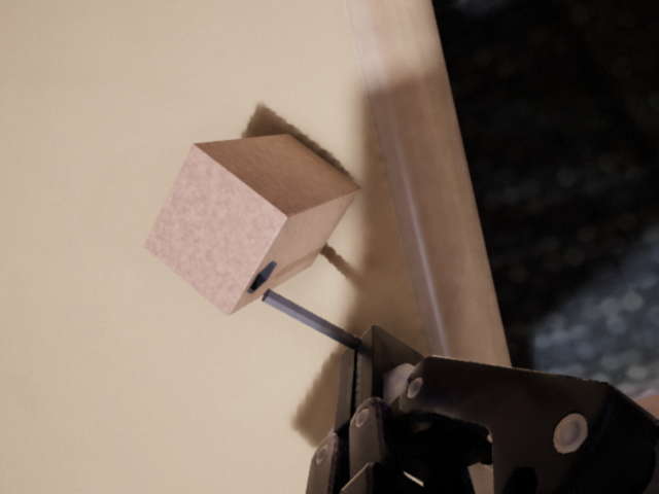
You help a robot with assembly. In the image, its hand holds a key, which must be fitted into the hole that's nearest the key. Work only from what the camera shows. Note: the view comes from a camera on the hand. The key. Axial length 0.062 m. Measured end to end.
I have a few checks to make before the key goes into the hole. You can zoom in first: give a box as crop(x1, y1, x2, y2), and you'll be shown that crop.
crop(220, 230, 390, 400)
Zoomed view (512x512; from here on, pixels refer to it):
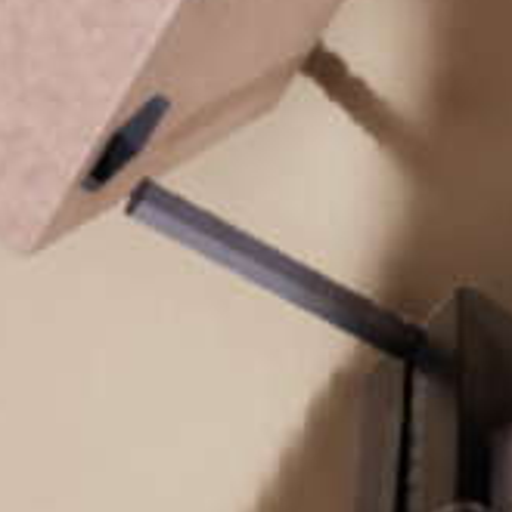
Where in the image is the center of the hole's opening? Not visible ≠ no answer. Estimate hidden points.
(125, 143)
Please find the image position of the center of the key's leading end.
(136, 196)
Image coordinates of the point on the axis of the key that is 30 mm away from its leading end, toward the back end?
(391, 334)
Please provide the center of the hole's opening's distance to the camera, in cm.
16.5 cm
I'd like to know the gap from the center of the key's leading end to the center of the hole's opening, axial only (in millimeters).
3.6 mm
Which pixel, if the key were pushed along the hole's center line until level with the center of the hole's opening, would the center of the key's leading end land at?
(107, 172)
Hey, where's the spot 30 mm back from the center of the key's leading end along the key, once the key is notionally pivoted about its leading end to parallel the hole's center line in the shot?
(389, 399)
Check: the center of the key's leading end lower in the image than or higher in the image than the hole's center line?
Lower
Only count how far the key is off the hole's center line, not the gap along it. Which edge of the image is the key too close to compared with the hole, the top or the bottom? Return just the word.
bottom
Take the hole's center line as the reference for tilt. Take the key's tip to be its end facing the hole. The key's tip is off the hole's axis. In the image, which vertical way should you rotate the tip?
Up
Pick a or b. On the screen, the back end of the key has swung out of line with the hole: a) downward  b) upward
b
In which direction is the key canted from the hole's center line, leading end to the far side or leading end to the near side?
Near side
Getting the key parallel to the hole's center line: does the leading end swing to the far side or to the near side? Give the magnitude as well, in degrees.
Far side, 30 deg
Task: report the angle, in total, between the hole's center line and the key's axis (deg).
31 deg
